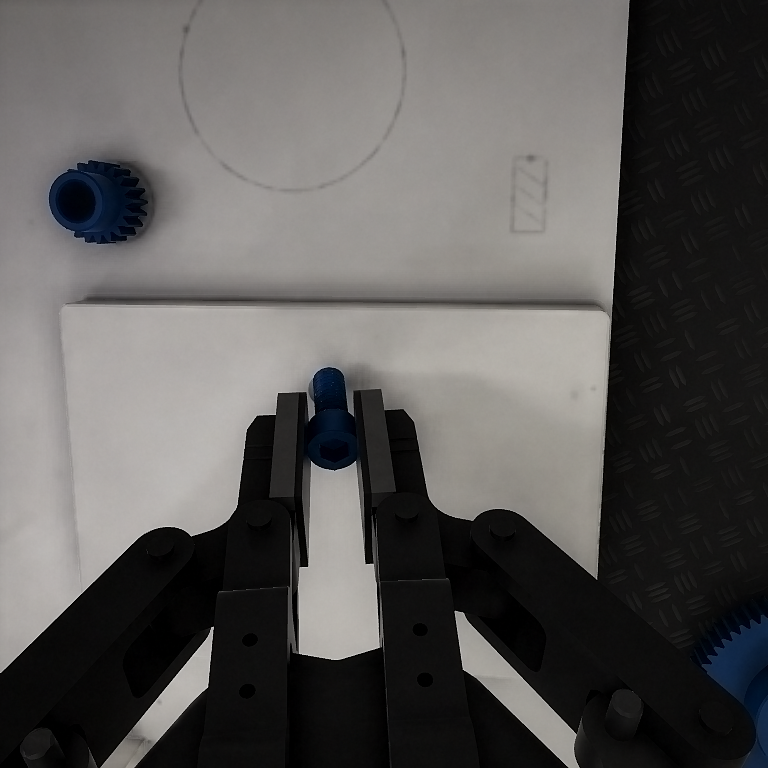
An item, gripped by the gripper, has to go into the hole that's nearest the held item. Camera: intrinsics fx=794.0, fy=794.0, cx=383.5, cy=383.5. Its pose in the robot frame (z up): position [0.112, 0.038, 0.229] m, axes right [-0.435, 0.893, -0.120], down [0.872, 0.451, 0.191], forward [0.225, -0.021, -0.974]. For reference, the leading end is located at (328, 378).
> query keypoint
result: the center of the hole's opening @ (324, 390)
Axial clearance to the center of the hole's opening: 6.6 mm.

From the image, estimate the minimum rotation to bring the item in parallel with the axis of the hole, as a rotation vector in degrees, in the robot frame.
[22, -18, 0]
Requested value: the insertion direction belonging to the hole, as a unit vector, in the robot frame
[0.00, 0.00, -1.00]
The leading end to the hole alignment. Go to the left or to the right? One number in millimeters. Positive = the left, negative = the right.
+2.3
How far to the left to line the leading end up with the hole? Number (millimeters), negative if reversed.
+2.3
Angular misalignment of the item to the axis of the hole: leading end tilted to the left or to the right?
left
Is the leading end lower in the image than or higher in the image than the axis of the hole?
higher
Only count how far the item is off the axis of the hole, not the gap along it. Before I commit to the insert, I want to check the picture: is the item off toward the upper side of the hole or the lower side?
It's off toward the upper side in the picture.
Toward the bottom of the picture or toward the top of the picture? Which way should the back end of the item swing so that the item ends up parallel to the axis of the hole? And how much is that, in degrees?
up, 26°
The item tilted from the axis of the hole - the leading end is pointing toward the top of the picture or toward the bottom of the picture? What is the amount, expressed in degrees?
up, 26°
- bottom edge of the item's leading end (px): (328, 391)
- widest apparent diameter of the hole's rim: 33 px
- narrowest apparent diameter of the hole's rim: 31 px
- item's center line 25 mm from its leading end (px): (333, 440)
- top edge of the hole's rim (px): (324, 373)
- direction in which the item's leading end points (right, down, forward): [-0.10, -0.60, 0.80]
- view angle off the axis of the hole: 16°
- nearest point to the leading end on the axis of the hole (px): (320, 395)
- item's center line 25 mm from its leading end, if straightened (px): (308, 398)
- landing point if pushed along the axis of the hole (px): (333, 374)
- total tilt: 29°
